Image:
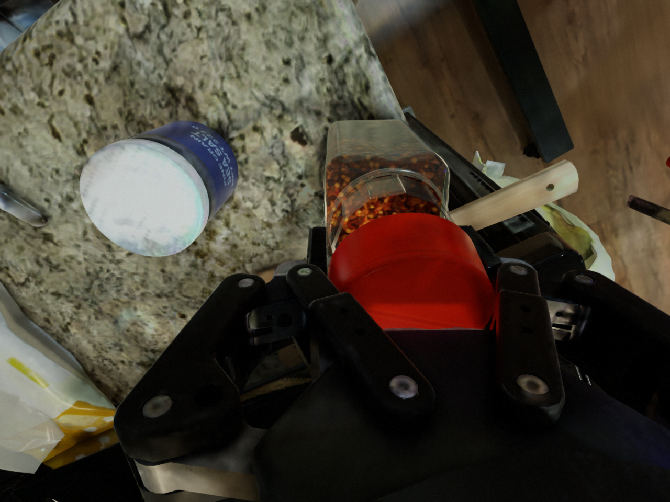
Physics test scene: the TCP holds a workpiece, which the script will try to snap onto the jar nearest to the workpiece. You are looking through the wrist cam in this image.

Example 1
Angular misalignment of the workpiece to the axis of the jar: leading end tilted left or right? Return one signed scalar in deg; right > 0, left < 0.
4

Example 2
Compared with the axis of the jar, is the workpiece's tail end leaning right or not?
No

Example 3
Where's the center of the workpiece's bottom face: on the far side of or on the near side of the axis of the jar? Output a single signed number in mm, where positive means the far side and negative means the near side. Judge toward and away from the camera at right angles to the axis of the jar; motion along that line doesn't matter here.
5.6

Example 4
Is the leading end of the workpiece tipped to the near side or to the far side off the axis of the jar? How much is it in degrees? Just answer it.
Near side, 11 degrees
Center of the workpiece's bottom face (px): [401, 273]
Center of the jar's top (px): [394, 250]
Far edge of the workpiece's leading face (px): [415, 318]
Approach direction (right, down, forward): [0.00, -0.48, 0.88]
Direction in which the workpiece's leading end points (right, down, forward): [-0.01, -0.65, 0.76]
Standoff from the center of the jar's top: 8.7 mm
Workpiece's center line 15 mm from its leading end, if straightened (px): [408, 296]
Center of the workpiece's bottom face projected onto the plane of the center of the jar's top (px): [397, 262]
